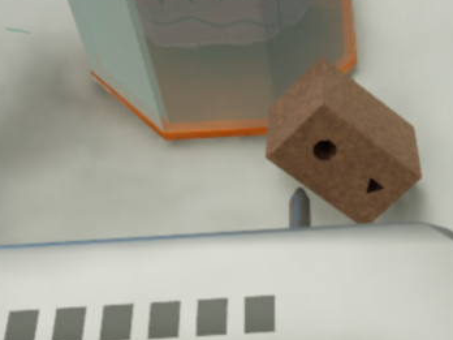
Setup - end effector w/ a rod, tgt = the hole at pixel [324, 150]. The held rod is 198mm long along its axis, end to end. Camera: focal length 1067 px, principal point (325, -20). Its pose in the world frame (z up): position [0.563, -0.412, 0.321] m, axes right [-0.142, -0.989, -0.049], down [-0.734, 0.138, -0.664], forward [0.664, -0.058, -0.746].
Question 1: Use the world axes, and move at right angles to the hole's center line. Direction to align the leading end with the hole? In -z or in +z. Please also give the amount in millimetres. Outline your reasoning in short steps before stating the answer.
Move right ≈ 7.5 mm, along [-0.13, -0.99, -0.06]
Move away from the camera ≈ -8.0 mm, along [-0.38, 0.10, -0.92]
z: 7.5 × -0.06 + -8.0 × -0.92 = 6.9 mm
Final answer: +z, 6.9 mm
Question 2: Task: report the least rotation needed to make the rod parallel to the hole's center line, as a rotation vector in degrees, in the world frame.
[-1, -2, -1]
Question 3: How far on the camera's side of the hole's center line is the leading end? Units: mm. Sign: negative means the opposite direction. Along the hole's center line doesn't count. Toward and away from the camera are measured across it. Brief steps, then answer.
Leading end at (299, 189), hole at (324, 150)
Gap along the axis ≈ 8.6 mm
Pushed straight in, it lands at (299, 172)
Its miss has a component of 22.1 px away from the camera
Scale that way ≈ 2.76 px/mm
Offset = 22.1 / 2.76 = 8.0 mm
Final answer: -8.0
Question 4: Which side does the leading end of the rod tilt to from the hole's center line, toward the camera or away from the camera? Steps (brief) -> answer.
If it were straight, the rod would be seen about 36° from end-on
It's seen about 34° from end-on
Its tail end leans 36 - 34 = 2° toward the camera, so its leading end points away from the camera
Final answer: Away
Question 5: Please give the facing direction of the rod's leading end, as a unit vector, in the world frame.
[0.90, -0.08, -0.43]
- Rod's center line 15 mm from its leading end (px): (299, 220)
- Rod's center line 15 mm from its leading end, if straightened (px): (299, 222)
